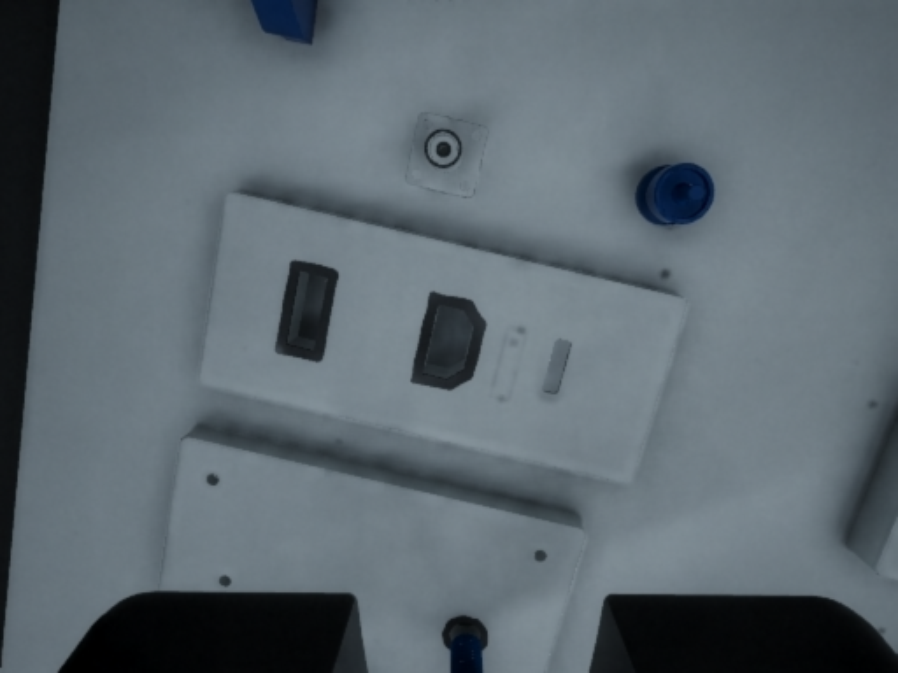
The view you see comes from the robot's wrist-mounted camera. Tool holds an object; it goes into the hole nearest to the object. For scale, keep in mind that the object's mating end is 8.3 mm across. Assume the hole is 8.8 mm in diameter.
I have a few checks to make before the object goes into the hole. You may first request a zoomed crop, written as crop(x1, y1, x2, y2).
crop(380, 493, 560, 673)
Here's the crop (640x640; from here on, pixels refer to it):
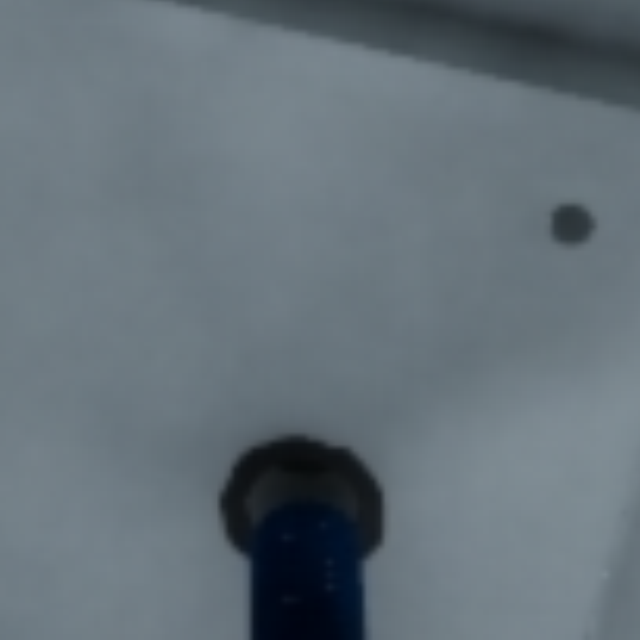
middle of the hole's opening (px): [302, 509]
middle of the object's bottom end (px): [304, 543]
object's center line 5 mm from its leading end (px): [305, 590]
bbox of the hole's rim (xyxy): [246, 460, 358, 559]
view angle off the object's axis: 37 degrees

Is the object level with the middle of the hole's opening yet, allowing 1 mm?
no
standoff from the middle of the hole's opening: 6.3 mm
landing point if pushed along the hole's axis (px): [306, 487]

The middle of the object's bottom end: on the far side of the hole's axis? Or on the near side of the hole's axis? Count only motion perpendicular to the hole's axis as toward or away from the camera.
near side

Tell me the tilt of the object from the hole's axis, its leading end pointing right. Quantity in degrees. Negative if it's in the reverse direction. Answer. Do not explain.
-1
